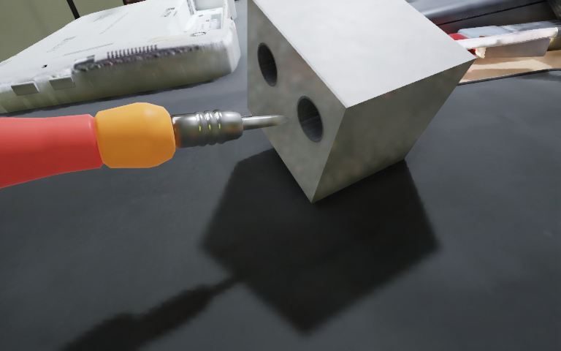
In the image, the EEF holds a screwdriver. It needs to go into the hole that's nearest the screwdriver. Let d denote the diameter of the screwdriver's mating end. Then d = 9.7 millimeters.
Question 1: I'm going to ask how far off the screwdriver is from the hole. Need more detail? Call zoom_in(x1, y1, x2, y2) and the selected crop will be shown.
zoom_in(190, 40, 370, 220)
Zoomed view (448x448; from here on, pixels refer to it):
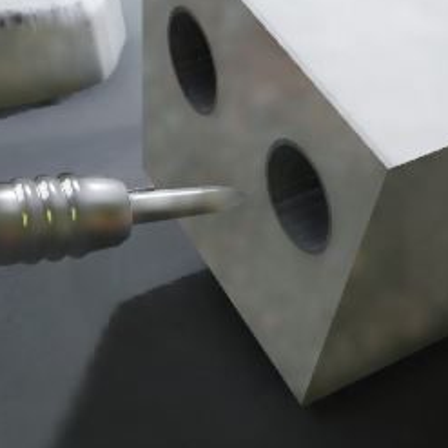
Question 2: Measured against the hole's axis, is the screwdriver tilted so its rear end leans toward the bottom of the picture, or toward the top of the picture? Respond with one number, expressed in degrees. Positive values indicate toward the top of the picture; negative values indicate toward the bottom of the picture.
12
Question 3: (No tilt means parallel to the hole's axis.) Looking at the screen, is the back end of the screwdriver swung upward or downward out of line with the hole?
upward
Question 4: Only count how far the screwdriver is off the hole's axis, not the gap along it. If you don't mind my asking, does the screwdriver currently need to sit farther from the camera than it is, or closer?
closer
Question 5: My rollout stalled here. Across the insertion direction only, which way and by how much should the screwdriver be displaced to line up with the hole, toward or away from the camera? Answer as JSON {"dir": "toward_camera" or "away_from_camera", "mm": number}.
{"dir": "toward_camera", "mm": 2.1}
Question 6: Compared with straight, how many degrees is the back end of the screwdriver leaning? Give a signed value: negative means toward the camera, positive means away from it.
-3°
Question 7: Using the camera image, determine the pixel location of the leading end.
(243, 195)
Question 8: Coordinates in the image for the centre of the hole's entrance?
(297, 198)
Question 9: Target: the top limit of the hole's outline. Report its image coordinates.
(278, 145)
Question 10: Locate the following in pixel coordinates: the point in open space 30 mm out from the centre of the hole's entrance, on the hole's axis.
(75, 282)
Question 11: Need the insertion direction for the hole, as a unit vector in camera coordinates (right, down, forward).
[0.87, -0.38, 0.33]
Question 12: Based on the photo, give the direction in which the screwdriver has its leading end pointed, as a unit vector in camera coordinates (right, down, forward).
[0.90, -0.17, 0.39]
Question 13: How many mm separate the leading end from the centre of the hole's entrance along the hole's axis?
5.8 mm
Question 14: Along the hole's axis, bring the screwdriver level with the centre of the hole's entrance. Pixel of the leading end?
(282, 181)
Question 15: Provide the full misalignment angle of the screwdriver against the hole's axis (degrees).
12°
